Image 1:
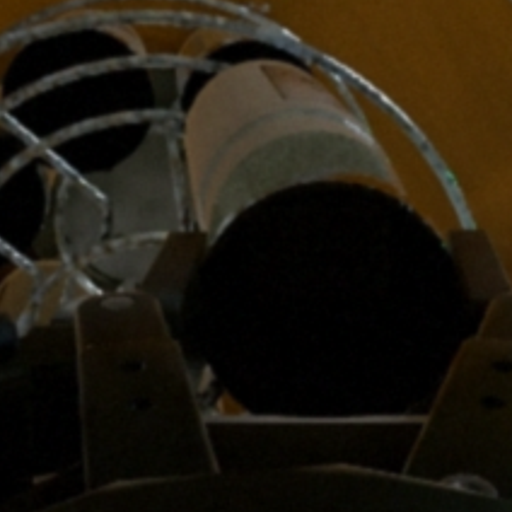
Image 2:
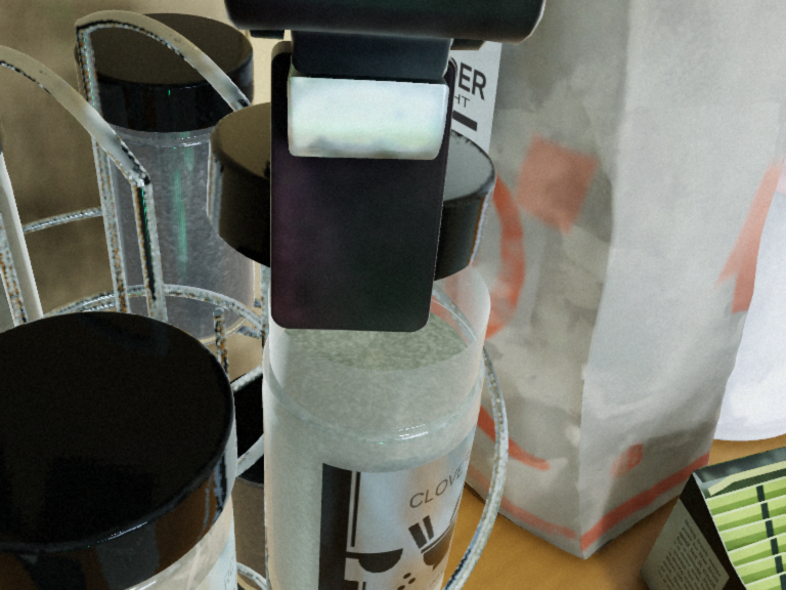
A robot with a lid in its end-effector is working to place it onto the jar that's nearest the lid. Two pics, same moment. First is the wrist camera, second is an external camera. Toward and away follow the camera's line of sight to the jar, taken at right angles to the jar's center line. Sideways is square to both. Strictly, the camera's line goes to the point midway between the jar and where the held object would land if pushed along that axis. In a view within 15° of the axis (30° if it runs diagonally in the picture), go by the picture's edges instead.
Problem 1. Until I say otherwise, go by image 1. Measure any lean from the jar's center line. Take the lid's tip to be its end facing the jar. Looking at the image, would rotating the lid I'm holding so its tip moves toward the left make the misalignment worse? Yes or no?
No
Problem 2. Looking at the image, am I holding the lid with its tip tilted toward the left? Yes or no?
No
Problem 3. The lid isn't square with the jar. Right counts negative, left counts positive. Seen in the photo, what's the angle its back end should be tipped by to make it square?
-7°
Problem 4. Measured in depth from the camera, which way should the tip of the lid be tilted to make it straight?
Toward the camera
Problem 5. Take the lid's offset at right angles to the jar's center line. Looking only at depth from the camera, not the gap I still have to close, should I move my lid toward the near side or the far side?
Toward the near side.
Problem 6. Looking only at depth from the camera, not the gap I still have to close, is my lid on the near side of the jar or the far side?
It's on the far side.
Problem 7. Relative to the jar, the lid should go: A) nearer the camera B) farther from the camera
A
